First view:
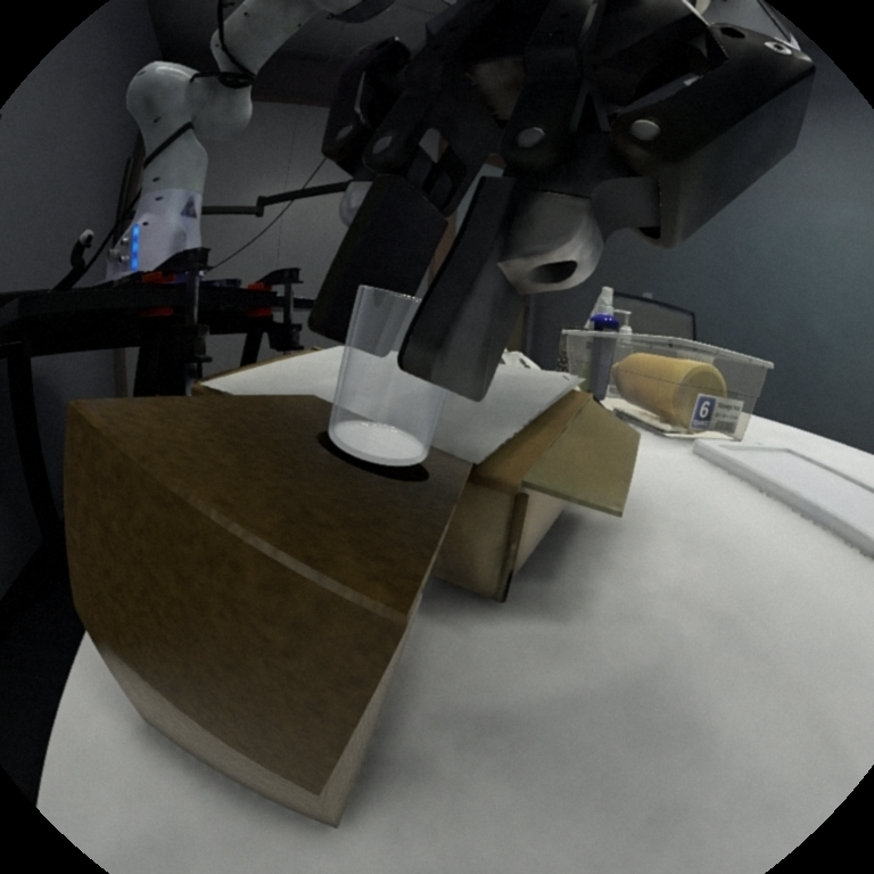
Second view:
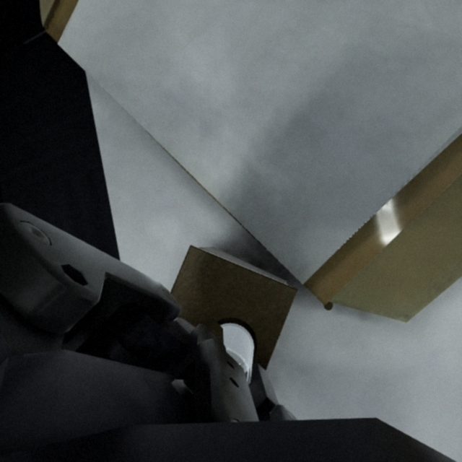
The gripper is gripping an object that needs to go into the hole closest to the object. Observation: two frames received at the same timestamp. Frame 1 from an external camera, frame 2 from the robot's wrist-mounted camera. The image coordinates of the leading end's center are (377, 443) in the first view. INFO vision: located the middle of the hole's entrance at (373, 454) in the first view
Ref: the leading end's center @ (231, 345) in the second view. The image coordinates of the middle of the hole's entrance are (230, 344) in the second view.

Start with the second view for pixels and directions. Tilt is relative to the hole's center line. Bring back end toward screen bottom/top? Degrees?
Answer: Toward screen top, 7°

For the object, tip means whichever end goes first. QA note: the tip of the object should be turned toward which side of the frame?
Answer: Left

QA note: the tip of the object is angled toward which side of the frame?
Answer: Right
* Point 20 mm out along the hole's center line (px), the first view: (407, 366)
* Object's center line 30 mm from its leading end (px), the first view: (414, 304)
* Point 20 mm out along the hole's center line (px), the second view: (230, 356)
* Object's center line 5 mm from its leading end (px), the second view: (229, 349)
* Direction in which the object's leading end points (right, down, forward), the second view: [0.12, -0.05, 0.99]
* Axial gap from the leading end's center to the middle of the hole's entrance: 2.5 mm
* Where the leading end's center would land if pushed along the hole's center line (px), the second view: (231, 343)
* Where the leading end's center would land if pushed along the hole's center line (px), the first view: (373, 454)
